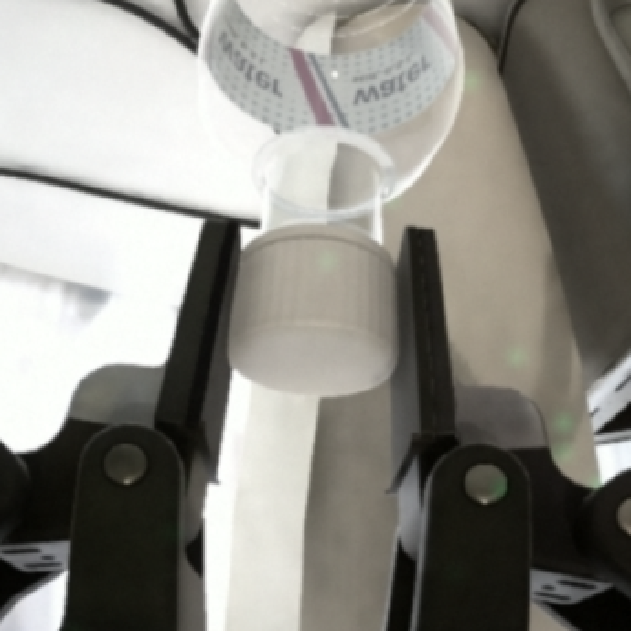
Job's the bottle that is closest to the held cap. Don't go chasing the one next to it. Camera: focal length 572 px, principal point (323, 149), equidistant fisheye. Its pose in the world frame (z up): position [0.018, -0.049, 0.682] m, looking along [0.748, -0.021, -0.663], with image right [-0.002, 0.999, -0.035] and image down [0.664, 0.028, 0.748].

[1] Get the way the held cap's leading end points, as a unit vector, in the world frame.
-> [0.10, 0.00, -1.00]
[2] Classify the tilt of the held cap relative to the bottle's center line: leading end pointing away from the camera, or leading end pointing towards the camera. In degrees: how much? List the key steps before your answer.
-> If it were straight, the held cap would be seen about 61° from end-on
It's seen about 55° from end-on
Its tail end leans 61 - 55 = 6° towards the camera, so its leading end points away from the camera
Answer: away, 6°
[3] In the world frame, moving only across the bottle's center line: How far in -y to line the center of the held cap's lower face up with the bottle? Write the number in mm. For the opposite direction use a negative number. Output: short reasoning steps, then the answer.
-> Move right ≈ 0.4 mm, along [0.03, 1.00, 0.00]
Move away from the camera ≈ 0.6 mm, along [1.00, -0.03, 0.00]
y: 0.4 × 1.0 + 0.6 × -0.03 = 0.4 mm
Answer: -0.4
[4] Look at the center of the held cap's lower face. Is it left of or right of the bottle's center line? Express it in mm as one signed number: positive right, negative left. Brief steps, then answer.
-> Leading end at (316, 273), bottle at (319, 252)
Gap along the axis ≈ 4.6 mm
Pushed straight on, it lands at (317, 251)
Its miss has a component of 2.1 px left
Scale that way ≈ 5.59 px/mm
Offset = 2.1 / 5.59 = 0.4 mm
Answer: -0.4
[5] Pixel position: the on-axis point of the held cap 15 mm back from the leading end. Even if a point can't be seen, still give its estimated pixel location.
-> (312, 350)
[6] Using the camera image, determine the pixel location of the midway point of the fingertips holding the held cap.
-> (317, 264)
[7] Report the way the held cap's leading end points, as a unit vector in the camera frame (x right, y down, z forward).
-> [0.03, -0.68, 0.73]
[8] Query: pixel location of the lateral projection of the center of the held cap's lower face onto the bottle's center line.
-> (318, 275)
